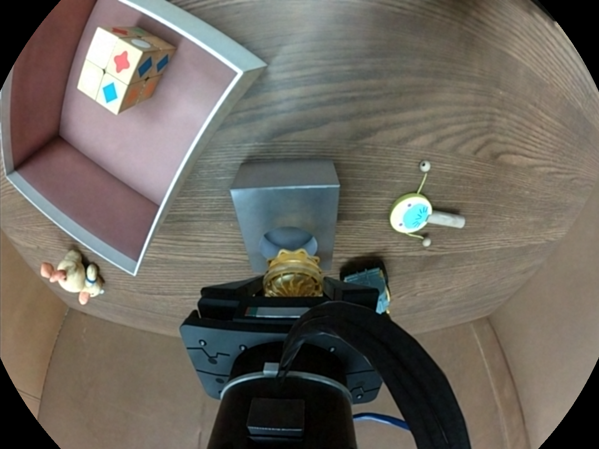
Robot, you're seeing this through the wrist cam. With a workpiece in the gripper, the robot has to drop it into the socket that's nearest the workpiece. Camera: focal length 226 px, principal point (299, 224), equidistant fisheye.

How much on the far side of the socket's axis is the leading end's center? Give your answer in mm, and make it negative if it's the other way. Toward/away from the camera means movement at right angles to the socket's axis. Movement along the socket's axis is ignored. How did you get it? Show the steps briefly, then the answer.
Leading end at (293, 268), socket at (288, 247)
Gap along the axis ≈ 16.0 mm
Pushed straight in, it lands at (293, 254)
Its miss has a component of 6.9 px away from the camera
Scale that way ≈ 0.71 px/mm
Offset = 6.9 / 0.71 = 9.7 mm
So: 9.7
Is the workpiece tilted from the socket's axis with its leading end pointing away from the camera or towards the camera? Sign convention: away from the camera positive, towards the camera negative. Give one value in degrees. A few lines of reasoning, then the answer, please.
If it were straight, the workpiece would be seen about 53° from end-on
It's seen about 48° from end-on
Its rear end leans 53 - 48 = 5° towards the camera, so its leading end points away from the camera
So: 5
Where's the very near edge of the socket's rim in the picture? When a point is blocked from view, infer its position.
(288, 226)
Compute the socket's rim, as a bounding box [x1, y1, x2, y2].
[259, 226, 317, 265]
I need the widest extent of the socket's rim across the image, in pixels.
58 px
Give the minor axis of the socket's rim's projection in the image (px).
39 px
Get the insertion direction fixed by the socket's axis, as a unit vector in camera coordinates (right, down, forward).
[-0.01, -0.67, 0.74]
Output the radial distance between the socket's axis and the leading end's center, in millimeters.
11.1 mm
